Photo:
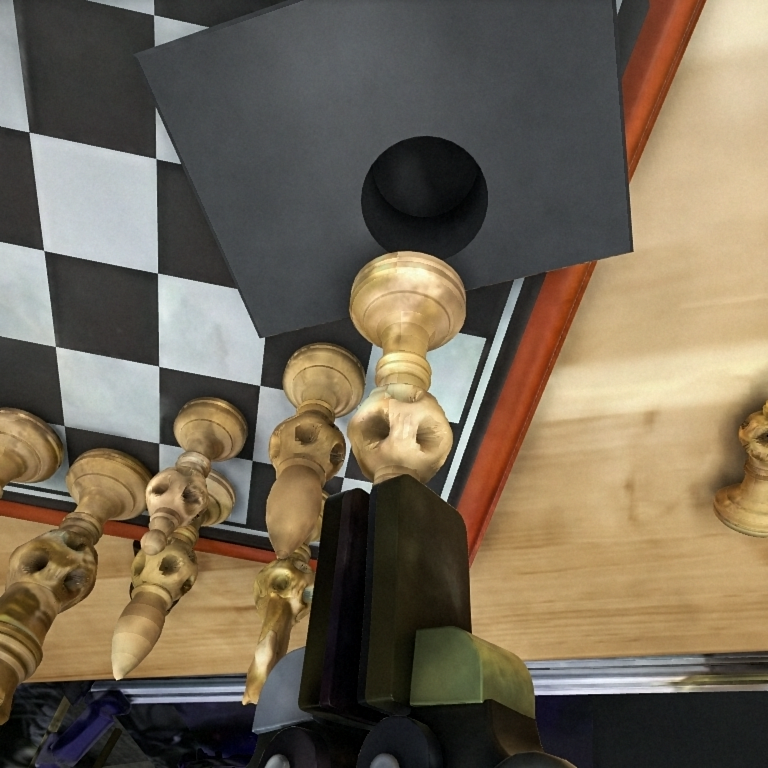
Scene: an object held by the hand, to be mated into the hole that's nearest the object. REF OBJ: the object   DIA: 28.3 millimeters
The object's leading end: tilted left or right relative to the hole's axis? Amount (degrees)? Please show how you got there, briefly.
Leading end at (408, 295)
50 mm back along its center line: (394, 465)
If it were straight, that would be at (400, 413)
The difference has a component of 4.0 px left
At about 5.29 px/mm, that's 4.0 / 5.29 = 0.8 mm
Its back end leans asin(0.8 / 50) = 1° that way, so its leading end points right
Answer: Right, 1 degree

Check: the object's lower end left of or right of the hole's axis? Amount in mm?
Left, 2.8 mm

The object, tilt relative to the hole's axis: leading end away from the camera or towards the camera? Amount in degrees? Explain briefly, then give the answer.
Leading end at (408, 295)
50 mm back along its center line: (394, 465)
If it were straight, that would be at (400, 413)
The difference has a component of 58.4 px away from the camera
At about 4.14 px/mm, that's 58.4 / 4.14 = 14.1 mm
Its back end leans asin(14.1 / 50) = 16° that way, so its leading end points towards the camera
Answer: Towards, 16 degrees

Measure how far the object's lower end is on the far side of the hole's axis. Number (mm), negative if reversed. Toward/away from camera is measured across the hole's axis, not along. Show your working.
Leading end at (408, 295), hole at (424, 202)
Gap along the axis ≈ 8.9 mm
Pushed straight in, it lands at (409, 280)
Its miss has a component of 77.8 px away from the camera
Scale that way ≈ 3.81 px/mm
Offset = 77.8 / 3.81 = 20.4 mm
Answer: 20.4

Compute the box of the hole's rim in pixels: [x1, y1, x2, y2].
[361, 136, 488, 262]

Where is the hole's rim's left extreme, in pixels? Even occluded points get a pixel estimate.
(360, 200)

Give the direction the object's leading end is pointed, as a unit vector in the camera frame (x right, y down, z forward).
[0.08, -0.76, 0.64]

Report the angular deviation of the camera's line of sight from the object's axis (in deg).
42 degrees

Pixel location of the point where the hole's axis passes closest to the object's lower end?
(423, 214)
